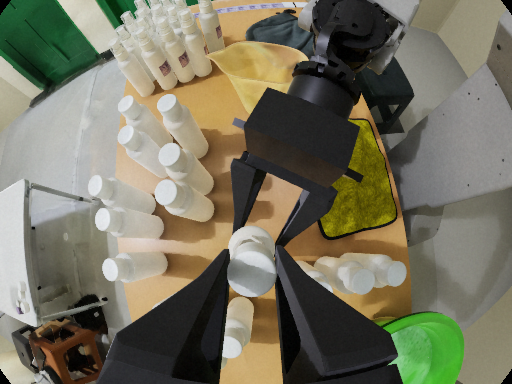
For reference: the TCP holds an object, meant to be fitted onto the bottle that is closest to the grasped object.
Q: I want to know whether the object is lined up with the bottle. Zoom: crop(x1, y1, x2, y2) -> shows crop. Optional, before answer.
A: crop(220, 220, 320, 320)
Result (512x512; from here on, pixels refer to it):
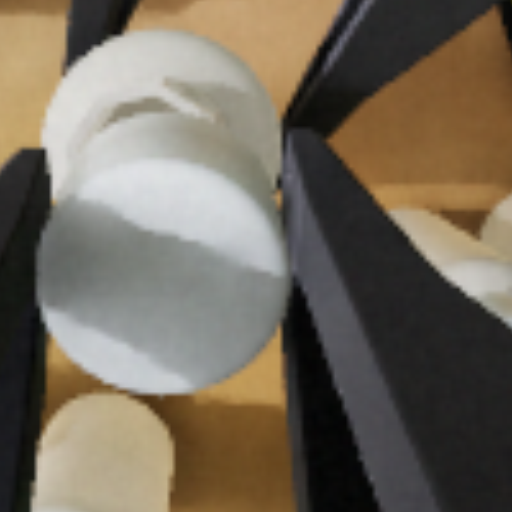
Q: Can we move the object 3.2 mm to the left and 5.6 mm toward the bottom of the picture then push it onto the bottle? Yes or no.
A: No. That move goes the wrong way. Tilt the object's back end 10.0 degrees toward the top of the picture, pivoting on its leading end. Shift the object 3.2 mm to the left and 5.6 mm toward the top of the picture. Then push it straight on.
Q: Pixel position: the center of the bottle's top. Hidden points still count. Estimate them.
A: (145, 162)
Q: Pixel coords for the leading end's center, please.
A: (167, 216)
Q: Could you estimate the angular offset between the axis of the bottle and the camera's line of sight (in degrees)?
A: 5.9
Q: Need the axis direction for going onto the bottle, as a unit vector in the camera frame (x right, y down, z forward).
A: [0.04, 0.21, 0.98]
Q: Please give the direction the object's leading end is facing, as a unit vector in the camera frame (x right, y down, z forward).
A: [0.00, 0.03, 1.00]
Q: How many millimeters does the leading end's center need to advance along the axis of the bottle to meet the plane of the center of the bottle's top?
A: Unclear from nearly end-on: about 0 to 14 mm. A side view would help.
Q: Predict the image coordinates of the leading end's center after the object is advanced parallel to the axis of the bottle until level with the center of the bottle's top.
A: (171, 207)
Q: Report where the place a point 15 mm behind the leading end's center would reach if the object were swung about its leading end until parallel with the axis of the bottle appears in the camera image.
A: (159, 234)
